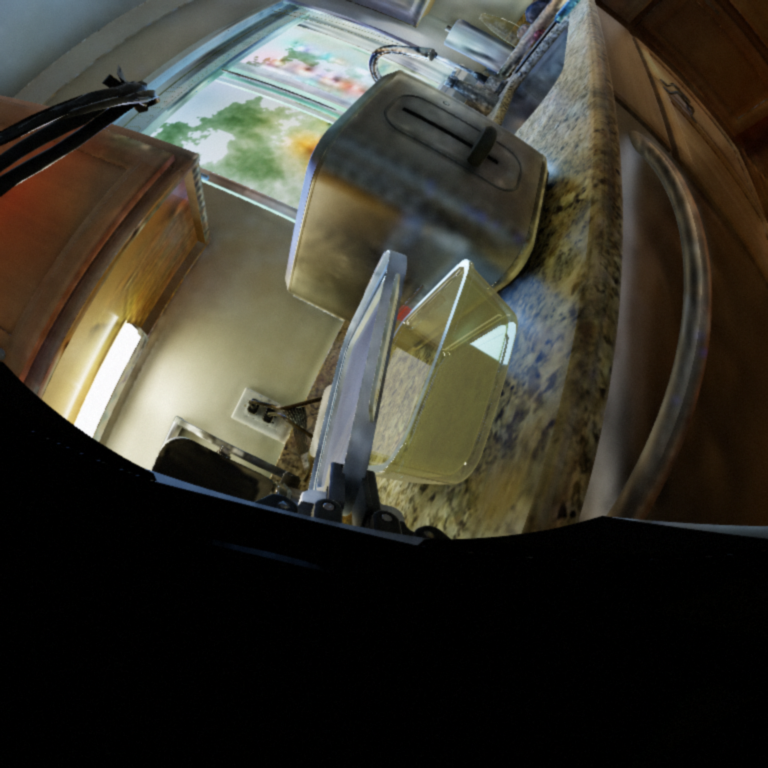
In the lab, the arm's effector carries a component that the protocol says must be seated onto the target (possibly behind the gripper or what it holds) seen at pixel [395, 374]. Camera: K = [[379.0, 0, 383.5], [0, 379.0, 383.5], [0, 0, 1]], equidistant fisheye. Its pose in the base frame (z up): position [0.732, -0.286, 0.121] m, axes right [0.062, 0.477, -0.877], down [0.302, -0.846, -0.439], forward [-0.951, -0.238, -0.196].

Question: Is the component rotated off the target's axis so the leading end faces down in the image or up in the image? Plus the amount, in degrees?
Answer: 11° up
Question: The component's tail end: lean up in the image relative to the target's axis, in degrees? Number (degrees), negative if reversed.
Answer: -11
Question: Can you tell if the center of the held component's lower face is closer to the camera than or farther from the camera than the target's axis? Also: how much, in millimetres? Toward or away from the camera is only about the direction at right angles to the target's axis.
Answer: Can't tell exactly from this view: somewhere between 16.0 mm closer and 1.0 mm closer. I'd look again from closer, or from another side.
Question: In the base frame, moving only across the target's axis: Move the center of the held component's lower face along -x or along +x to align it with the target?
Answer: -x
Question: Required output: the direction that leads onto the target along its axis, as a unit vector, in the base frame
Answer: [0.00, 0.00, -1.00]
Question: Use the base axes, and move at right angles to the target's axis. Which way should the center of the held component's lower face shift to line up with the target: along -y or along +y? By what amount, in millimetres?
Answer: 26.1 mm +y
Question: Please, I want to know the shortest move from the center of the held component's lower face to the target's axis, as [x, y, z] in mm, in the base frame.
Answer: [-17.3, 26.1, 0.0]
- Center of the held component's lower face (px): (355,397)
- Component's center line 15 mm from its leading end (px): (335,392)
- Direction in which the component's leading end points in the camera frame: [0.94, 0.26, 0.21]
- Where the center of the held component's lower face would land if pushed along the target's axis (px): (381,409)
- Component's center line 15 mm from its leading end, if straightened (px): (337,388)
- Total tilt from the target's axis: 11°
